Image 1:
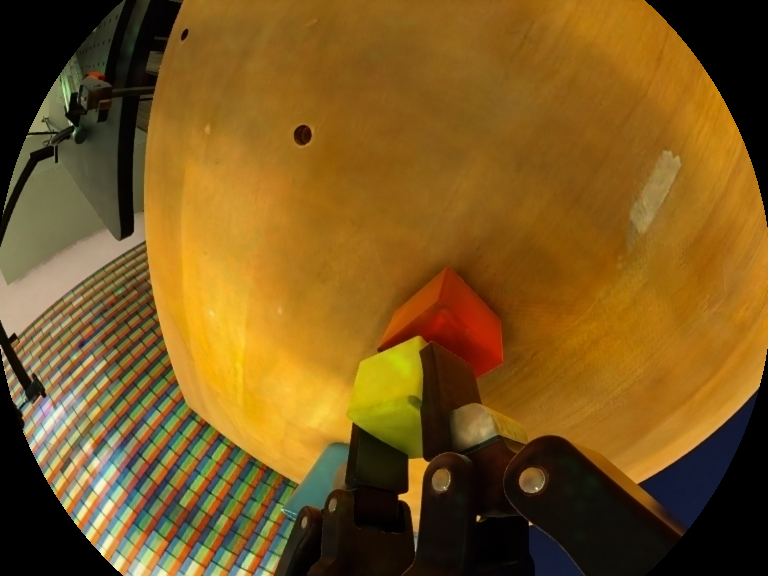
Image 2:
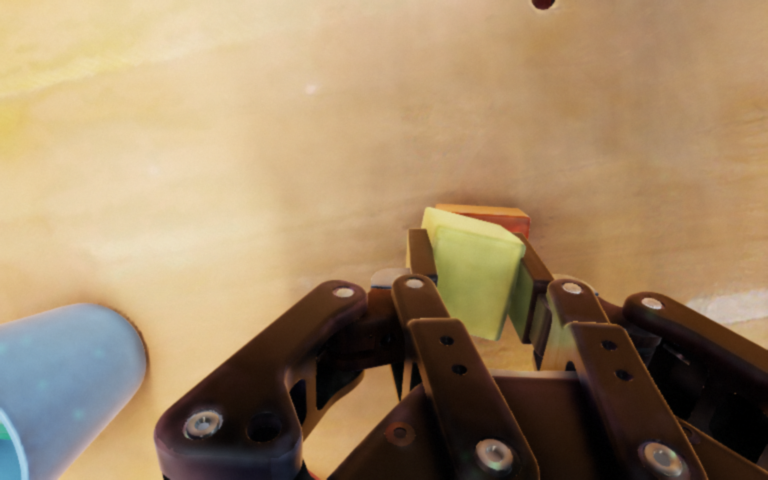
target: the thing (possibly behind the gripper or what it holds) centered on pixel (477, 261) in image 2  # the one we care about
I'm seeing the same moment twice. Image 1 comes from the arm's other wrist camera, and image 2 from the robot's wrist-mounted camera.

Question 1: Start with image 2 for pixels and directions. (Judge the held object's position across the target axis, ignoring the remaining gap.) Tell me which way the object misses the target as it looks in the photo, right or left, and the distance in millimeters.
Left, 9.5 millimeters
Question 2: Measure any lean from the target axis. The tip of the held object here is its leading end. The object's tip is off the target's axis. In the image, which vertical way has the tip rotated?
Up
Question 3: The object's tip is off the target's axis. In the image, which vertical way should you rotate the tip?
Down
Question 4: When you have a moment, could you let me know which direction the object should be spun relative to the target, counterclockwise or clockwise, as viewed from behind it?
Counterclockwise
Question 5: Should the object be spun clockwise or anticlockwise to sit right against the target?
anticlockwise
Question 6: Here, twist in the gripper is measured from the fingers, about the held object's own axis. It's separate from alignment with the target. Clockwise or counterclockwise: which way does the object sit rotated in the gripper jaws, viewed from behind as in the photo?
Clockwise
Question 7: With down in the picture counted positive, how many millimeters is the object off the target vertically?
-2.6 mm
